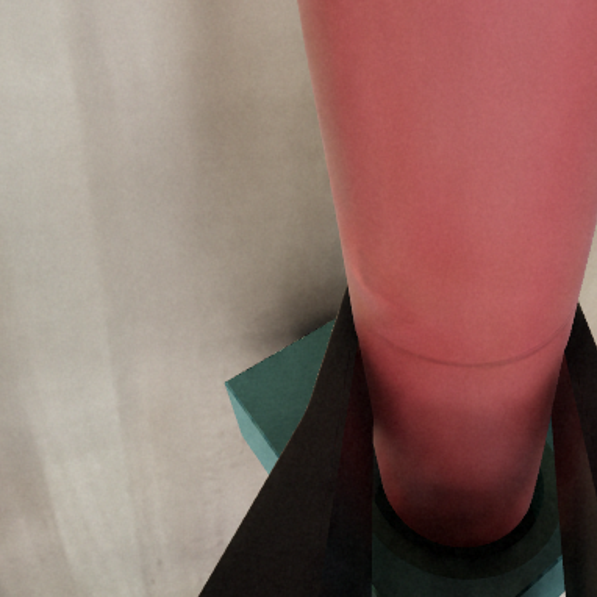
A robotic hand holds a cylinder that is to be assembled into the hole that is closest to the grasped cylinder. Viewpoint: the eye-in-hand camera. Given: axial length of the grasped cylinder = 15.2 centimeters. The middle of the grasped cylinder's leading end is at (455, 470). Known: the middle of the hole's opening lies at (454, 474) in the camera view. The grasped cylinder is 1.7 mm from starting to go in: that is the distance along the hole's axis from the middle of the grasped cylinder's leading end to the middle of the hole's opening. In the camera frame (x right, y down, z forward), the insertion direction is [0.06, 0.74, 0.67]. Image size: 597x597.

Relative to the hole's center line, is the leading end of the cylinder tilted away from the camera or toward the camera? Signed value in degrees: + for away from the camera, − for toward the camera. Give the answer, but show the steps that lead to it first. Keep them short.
If it were straight, the cylinder would be seen about 30° from end-on
It's seen about 24° from end-on
Its rear end leans 30 - 24 = 6° toward the camera, so its leading end points away from the camera
Answer: 6
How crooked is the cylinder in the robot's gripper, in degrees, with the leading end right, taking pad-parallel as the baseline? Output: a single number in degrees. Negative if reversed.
-2
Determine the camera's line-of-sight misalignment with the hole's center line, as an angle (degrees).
30°
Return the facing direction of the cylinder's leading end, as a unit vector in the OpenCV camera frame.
[0.08, 0.67, 0.74]
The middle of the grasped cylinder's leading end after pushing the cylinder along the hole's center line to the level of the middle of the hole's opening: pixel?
(455, 474)
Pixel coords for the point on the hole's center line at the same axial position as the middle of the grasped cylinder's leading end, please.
(454, 470)
